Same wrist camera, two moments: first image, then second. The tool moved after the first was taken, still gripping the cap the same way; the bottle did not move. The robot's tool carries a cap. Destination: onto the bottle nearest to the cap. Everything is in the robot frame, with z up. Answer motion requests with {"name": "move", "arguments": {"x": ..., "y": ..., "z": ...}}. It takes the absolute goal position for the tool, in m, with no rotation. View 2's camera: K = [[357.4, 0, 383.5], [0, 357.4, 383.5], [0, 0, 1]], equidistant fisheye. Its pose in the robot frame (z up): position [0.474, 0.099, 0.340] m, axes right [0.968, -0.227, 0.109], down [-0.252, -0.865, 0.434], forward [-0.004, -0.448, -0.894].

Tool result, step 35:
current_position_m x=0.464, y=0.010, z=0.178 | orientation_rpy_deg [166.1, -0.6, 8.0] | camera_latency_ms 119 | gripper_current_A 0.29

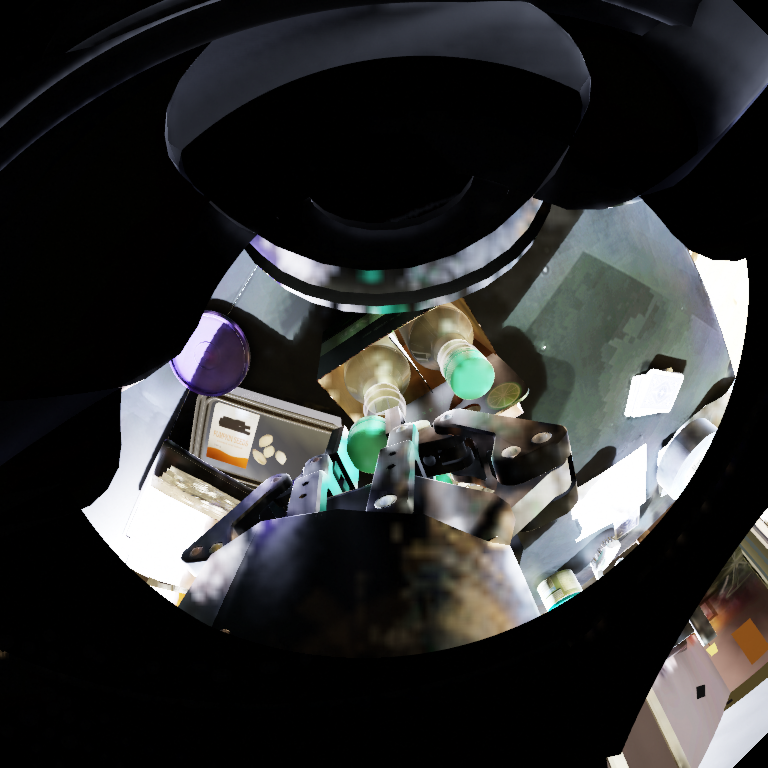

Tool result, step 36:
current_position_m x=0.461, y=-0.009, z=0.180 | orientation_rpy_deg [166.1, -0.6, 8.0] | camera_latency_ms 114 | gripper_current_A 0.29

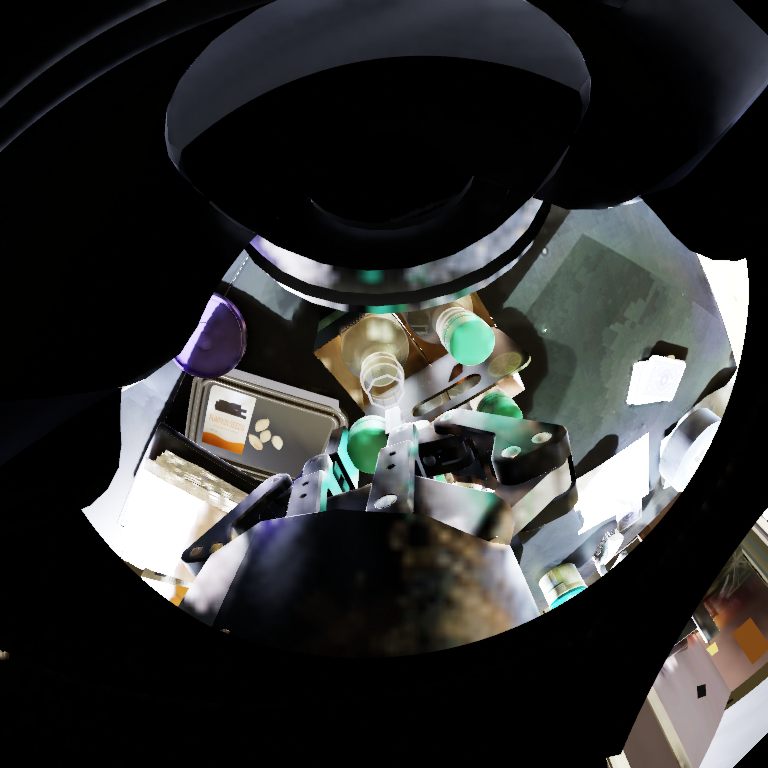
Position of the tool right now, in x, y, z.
x=0.461, y=-0.009, z=0.180
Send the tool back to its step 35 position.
{"name": "move", "arguments": {"x": 0.464, "y": 0.010, "z": 0.178}}
